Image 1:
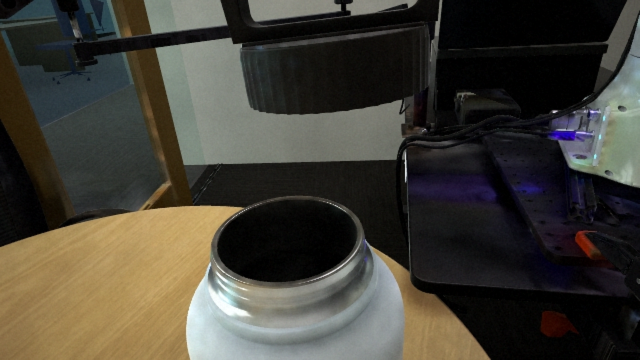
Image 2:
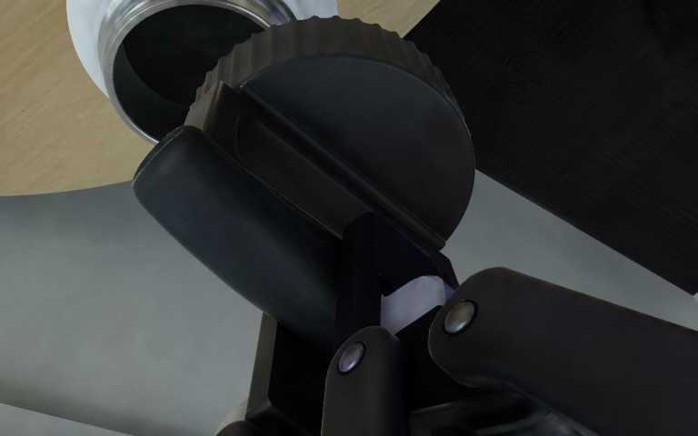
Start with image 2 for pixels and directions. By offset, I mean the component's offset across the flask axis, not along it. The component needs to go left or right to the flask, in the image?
Left
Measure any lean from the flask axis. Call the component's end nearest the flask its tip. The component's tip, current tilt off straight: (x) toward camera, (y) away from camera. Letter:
y
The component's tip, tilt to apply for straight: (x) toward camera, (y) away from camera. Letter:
x
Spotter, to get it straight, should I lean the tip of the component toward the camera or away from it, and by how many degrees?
Toward the camera, 5.5°
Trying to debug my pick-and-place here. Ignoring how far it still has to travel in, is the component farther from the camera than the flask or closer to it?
Closer
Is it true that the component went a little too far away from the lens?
No
